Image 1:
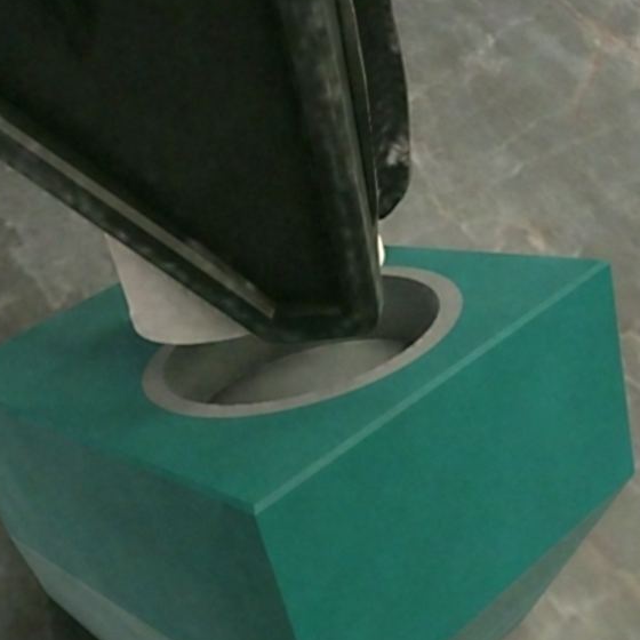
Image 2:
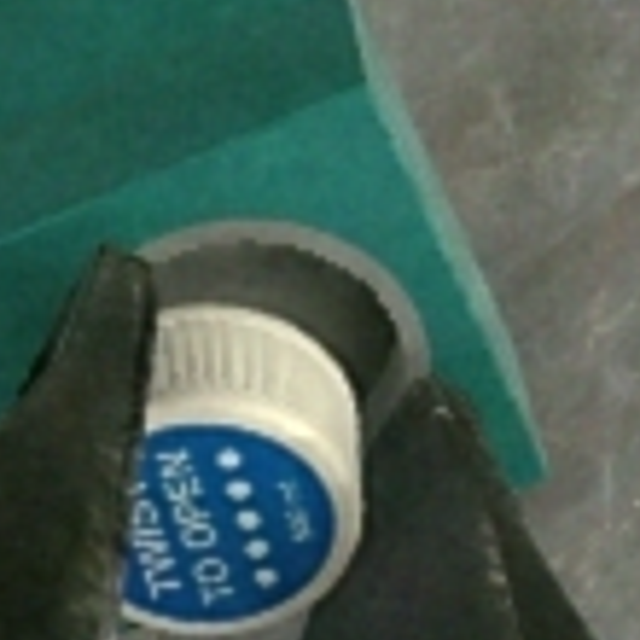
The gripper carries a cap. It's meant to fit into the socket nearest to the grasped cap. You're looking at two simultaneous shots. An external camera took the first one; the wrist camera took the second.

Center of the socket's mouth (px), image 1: [297, 333]
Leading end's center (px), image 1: [257, 287]
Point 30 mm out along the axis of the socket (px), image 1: [224, 76]
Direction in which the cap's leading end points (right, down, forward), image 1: [0.28, 0.86, 0.44]
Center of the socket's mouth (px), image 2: [245, 379]
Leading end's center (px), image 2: [206, 430]
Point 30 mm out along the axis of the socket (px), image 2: [252, 572]
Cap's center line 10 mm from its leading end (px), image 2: [205, 491]
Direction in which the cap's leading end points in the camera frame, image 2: [0.03, -0.43, 0.90]
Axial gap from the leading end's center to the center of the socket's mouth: 5.7 mm
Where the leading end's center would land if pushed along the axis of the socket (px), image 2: [206, 397]
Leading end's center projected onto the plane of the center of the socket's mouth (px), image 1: [270, 330]
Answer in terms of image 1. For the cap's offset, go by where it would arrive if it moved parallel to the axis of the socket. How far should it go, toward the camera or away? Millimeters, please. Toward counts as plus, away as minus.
+3.6 mm
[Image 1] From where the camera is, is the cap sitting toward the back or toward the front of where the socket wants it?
back
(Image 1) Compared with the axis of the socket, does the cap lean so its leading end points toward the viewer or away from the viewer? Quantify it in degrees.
Toward, 0.9°
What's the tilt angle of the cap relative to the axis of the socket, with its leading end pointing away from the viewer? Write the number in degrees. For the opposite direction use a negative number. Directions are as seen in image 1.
-0.9
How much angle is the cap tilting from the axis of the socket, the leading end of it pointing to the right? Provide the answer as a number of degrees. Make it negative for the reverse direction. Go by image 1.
-0.3
